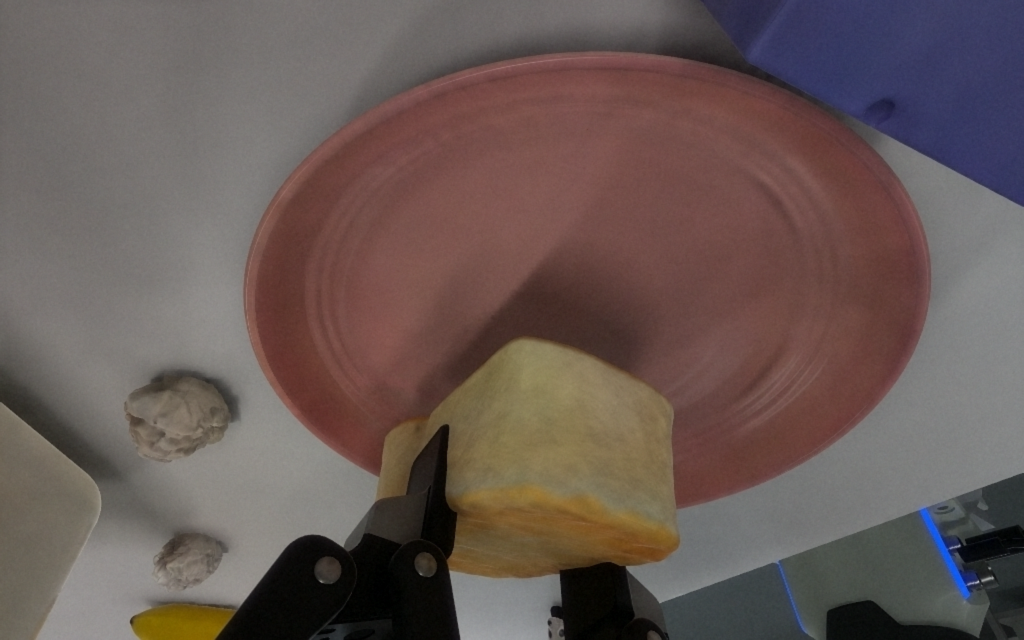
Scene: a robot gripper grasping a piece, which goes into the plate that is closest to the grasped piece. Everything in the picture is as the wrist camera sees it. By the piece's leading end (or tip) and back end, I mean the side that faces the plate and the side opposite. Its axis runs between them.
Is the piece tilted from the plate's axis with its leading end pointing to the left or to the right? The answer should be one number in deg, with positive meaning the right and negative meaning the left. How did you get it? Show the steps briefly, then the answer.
Leading end at (510, 430)
30 mm back along its center line: (493, 527)
If it were straight, that would be at (505, 522)
The difference has a component of 13.2 px to the left
At about 3.56 px/mm, that's 13.2 / 3.56 = 3.7 mm
Its back end leans asin(3.7 / 30) = 7° that way, so its leading end points to the right
Answer: +7
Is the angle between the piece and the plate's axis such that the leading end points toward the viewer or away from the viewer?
Toward
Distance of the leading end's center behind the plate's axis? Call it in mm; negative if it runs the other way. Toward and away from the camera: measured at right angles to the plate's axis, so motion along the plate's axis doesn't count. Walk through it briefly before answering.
Leading end at (510, 430), plate at (567, 385)
Gap along the axis ≈ 11.2 mm
Pushed straight in, it lands at (512, 401)
Its miss has a component of 16.7 px away from the viewer
Scale that way ≈ 1.86 px/mm
Offset = 16.7 / 1.86 = 9.0 mm
Answer: +9.0
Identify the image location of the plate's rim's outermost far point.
(557, 517)
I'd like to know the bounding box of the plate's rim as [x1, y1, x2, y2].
[252, 71, 918, 517]
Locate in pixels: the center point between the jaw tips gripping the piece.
(515, 468)
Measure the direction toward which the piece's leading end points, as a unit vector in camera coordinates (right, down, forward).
[0.17, -0.80, 0.58]
